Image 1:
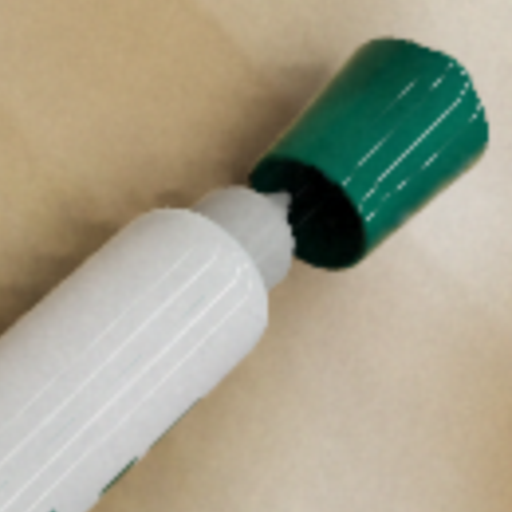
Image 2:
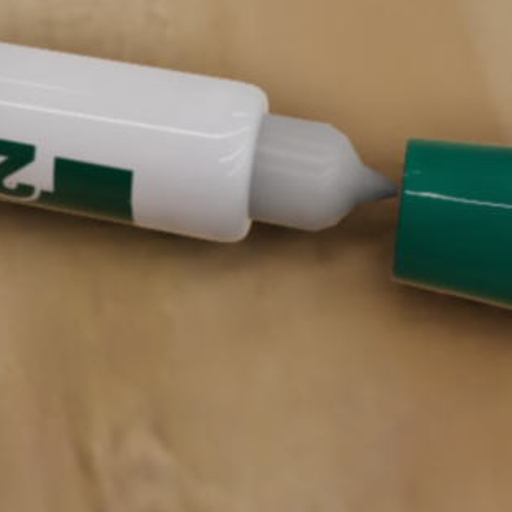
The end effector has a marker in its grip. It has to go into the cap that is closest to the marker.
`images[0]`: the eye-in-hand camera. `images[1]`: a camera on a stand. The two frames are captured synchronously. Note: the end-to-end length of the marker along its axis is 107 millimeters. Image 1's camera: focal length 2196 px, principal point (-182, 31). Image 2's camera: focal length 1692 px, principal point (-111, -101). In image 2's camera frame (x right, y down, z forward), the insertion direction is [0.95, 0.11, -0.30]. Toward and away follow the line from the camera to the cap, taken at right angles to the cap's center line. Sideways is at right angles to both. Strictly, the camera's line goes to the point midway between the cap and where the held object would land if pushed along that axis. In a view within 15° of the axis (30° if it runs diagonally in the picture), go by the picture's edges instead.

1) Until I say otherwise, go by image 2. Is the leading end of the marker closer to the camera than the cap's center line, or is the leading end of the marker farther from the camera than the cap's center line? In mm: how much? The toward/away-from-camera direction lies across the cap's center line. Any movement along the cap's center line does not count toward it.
Farther, 2.2 mm
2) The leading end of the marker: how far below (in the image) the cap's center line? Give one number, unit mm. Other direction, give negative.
-1.7
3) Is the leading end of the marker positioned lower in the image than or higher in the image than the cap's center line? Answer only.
Higher
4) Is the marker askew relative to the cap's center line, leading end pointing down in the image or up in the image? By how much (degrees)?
Down, 1 degree
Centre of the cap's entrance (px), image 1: (306, 213)
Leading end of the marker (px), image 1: (287, 195)
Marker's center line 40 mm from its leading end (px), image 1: (51, 414)
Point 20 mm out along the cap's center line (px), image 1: (196, 322)
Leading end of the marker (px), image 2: (398, 191)
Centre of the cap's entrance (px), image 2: (399, 208)
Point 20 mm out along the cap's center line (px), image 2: (209, 178)
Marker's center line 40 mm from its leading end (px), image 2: (36, 126)
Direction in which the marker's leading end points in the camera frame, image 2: [0.94, 0.13, -0.31]
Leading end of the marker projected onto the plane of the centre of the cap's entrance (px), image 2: (401, 191)
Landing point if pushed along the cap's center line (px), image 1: (288, 194)
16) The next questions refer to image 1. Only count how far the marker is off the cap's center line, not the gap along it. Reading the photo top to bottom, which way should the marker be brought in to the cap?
Toward the bottom
